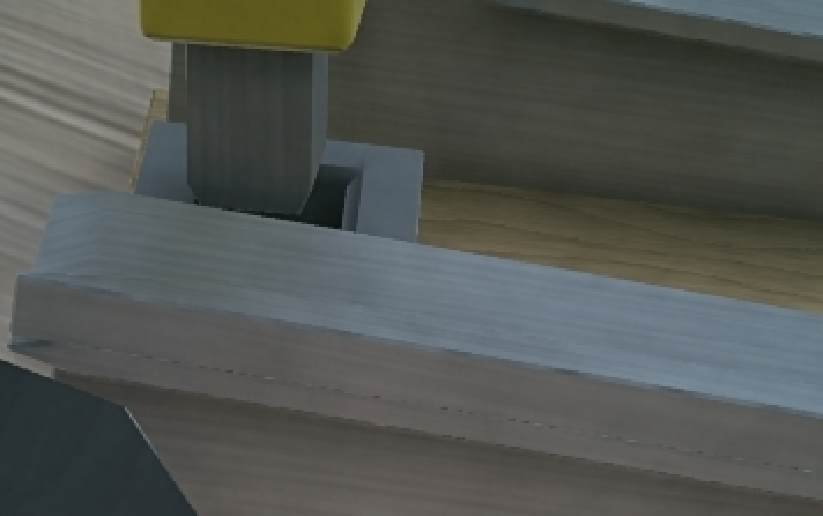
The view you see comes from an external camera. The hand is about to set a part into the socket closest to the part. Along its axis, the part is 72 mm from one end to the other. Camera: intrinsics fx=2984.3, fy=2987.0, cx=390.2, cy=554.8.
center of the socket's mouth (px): (277, 195)
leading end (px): (257, 190)
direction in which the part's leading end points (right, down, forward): [-0.03, 0.84, 0.54]
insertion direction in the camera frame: [-0.10, 0.83, 0.55]
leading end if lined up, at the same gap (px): (278, 183)
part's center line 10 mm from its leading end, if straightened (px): (265, 96)
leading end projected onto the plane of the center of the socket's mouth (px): (256, 203)

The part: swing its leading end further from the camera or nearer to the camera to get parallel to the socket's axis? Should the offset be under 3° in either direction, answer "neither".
neither

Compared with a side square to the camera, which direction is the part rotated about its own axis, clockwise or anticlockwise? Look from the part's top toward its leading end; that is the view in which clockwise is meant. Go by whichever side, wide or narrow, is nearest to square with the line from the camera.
clockwise

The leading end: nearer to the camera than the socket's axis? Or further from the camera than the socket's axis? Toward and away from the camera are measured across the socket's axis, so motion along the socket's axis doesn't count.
nearer

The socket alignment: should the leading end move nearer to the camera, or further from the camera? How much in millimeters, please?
further, 2 mm

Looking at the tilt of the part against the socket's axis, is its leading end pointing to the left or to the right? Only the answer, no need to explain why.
right
